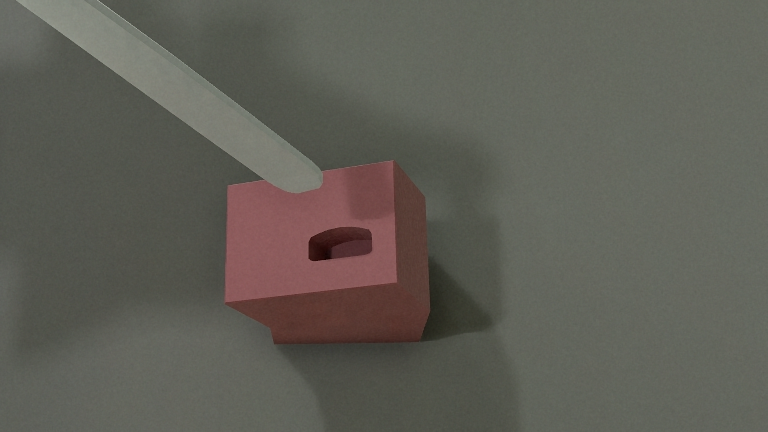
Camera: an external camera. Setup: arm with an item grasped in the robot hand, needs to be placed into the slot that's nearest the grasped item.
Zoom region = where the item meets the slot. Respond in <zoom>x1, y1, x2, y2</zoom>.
<zoom>120, 80, 440, 400</zoom>
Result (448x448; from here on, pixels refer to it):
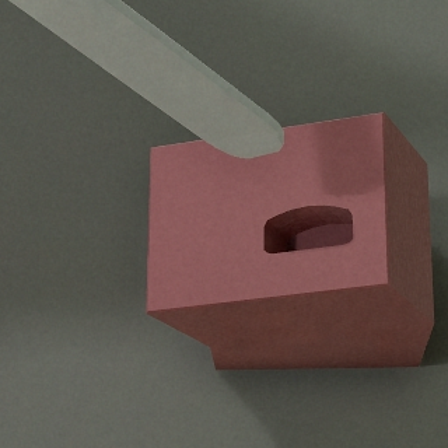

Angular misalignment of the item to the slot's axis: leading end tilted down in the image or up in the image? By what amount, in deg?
Down, 5.7°

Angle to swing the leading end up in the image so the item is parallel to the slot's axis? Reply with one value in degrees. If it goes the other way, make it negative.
5.7

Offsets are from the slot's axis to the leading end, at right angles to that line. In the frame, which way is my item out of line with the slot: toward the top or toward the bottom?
top

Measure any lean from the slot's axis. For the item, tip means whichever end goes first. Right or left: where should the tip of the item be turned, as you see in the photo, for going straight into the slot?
left

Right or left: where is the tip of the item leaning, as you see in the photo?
right
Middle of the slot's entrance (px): (307,227)
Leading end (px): (264,148)
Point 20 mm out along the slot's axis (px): (263,190)
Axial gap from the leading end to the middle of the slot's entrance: 29.7 mm
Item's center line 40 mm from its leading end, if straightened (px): (145,40)
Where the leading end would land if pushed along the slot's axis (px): (330,207)
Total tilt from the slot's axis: 12.8°
